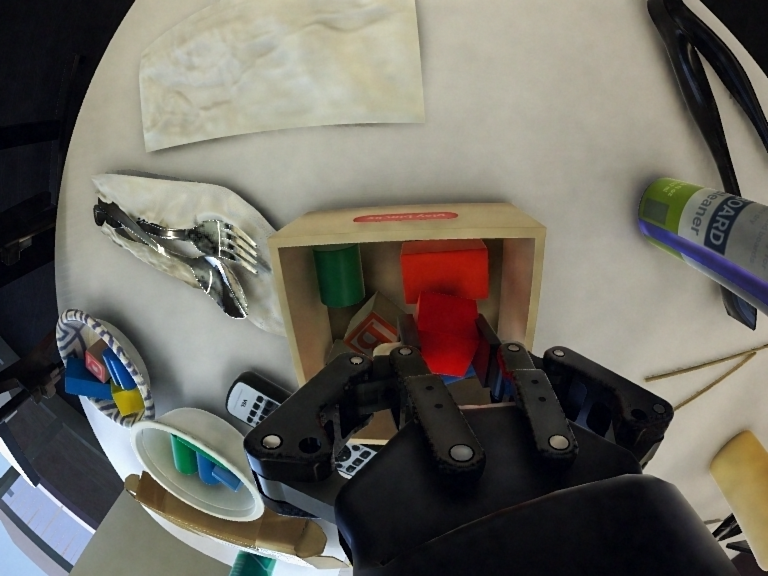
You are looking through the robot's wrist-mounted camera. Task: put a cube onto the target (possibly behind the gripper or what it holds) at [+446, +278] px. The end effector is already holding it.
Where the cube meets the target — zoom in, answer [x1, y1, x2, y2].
[370, 210, 550, 390]
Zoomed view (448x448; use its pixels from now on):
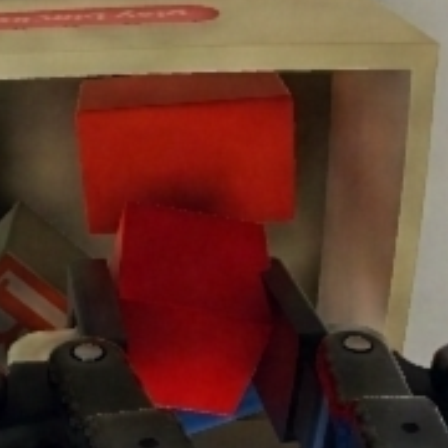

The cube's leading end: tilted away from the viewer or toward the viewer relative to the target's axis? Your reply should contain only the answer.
toward

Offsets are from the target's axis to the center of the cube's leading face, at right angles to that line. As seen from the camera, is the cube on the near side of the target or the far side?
far

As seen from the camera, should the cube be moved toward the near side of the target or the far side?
near

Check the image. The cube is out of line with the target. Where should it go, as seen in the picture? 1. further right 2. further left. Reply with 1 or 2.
1

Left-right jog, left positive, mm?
-4.7 mm

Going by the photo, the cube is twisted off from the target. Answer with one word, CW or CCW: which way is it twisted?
CW

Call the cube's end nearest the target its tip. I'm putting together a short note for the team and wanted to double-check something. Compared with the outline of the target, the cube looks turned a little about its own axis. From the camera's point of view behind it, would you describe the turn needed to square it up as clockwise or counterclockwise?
Counterclockwise

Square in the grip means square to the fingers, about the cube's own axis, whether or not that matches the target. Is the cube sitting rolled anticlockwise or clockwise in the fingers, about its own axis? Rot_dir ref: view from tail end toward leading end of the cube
clockwise

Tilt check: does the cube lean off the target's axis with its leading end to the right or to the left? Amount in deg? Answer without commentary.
5° right

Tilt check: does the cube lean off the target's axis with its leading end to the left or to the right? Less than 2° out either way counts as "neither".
right

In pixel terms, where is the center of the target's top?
(189, 170)

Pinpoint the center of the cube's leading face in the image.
(180, 261)

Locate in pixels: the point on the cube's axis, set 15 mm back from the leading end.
(180, 311)

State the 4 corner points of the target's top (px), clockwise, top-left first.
(74, 114), (294, 97), (296, 222), (87, 238)

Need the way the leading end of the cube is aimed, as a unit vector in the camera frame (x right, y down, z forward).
[0.13, -0.61, 0.78]

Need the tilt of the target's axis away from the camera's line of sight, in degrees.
22

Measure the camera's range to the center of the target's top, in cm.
18.6 cm

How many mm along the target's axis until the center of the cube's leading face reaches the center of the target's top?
10.1 mm

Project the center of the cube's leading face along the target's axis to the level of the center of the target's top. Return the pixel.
(178, 240)
